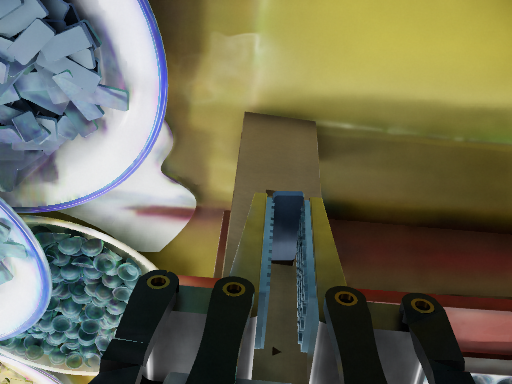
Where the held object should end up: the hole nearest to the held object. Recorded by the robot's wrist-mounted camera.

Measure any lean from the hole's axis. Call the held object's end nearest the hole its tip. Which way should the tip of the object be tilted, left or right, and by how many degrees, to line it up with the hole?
Left, 4.0 degrees
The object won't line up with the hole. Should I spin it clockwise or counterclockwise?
Spin it 6.7° clockwise.
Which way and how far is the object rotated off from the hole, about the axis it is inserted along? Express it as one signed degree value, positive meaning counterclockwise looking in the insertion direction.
+6.7°
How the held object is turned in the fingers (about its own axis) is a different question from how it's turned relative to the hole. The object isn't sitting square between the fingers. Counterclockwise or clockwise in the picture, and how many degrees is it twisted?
Counterclockwise, 7.8°
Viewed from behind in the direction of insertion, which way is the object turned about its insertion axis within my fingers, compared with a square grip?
Anticlockwise
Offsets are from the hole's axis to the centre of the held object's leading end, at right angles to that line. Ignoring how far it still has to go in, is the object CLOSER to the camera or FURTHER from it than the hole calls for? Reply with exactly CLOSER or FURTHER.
CLOSER
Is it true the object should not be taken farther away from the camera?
No
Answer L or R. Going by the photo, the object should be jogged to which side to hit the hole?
L
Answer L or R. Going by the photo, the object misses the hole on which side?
R
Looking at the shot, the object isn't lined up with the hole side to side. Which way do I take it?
Left
